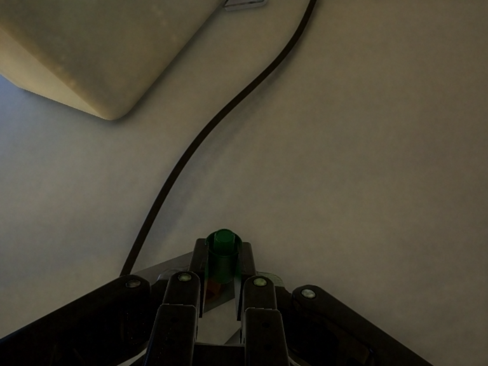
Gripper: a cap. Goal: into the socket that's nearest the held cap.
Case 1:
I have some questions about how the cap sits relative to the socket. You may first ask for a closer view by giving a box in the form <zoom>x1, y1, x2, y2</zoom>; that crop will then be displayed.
<zoom>140, 210, 280, 350</zoom>
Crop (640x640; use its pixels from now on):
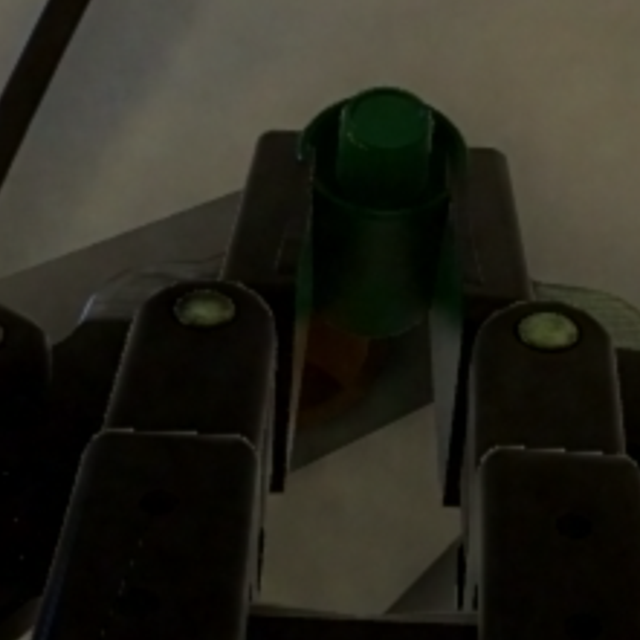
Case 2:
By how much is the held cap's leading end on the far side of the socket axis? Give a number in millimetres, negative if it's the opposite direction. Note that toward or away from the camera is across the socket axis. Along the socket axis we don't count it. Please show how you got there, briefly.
Leading end at (371, 284), socket at (268, 332)
Gap along the axis ≈ 3.0 mm
Pushed straight in, it lands at (369, 302)
Its miss has a component of 35.8 px to the far side
Scale that way ≈ 6.59 px/mm
Offset = 35.8 / 6.59 = 5.4 mm
Final answer: +5.4
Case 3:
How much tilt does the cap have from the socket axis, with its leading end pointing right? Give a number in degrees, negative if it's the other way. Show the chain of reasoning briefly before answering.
Leading end at (371, 284)
20 mm back along its center line: (382, 165)
If it were straight, that would be at (384, 156)
The difference has a component of 1.1 px left
At about 9.06 px/mm, that's 1.1 / 9.06 = 0.1 mm
Its rear end leans asin(0.1 / 20) = 0° that way
Final answer: 0
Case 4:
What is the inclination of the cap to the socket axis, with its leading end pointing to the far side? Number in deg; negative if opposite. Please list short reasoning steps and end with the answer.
If it were straight, the cap would be seen about 44° from end-on
It's seen about 39° from end-on
Its rear end leans 44 - 39 = 5° to the near side, so its leading end points to the far side
Final answer: +5
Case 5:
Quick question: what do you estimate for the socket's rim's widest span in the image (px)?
203
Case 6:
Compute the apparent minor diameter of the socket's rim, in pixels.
157
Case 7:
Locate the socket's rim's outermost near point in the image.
(259, 416)
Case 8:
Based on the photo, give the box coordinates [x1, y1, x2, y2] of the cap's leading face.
[303, 232, 437, 340]
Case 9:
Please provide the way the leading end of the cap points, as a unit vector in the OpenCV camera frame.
[-0.10, 0.81, 0.57]
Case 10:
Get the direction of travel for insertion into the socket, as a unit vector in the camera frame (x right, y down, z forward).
[-0.11, 0.85, 0.51]
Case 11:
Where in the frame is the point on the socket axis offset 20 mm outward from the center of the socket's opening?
(275, 203)
